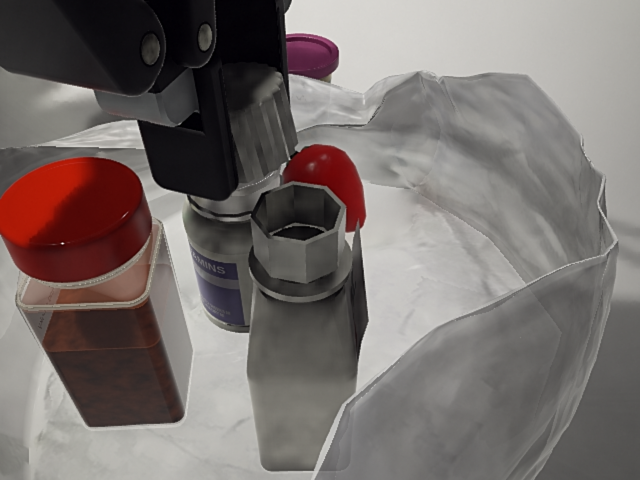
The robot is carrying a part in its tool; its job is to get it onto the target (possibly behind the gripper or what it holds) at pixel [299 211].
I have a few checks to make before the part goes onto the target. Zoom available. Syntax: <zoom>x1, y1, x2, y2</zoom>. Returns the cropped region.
<zoom>0, 0, 340, 340</zoom>
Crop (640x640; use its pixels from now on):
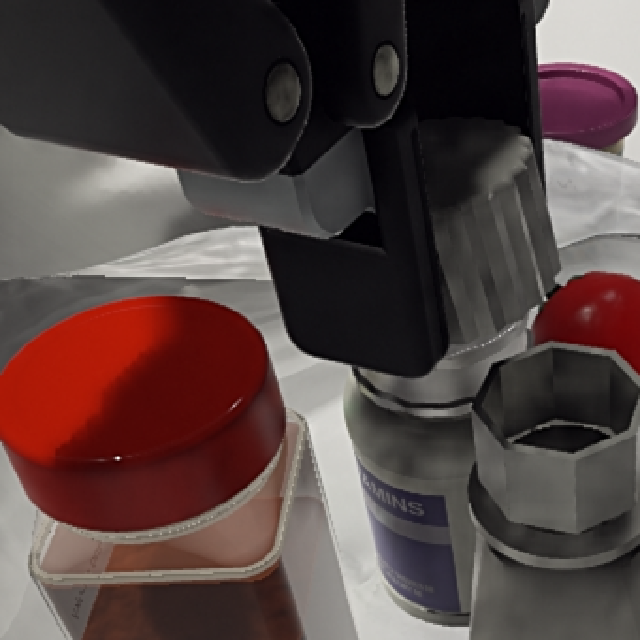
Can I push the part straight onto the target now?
No. Tilt the part's tail end 10 degrees right and 5 degrees towards the camera, pivoting on its lower end. Move the part 15.4 mm right and 7.3 mm towards the camera. Then slide it straight on.
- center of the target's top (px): (562, 397)
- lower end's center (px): (450, 286)
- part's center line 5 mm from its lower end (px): (441, 256)
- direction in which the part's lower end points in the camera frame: [0.18, 0.75, 0.63]
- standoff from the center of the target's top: 16.6 mm
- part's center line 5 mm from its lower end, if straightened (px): (447, 257)
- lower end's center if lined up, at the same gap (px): (560, 309)
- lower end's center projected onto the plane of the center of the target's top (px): (460, 373)
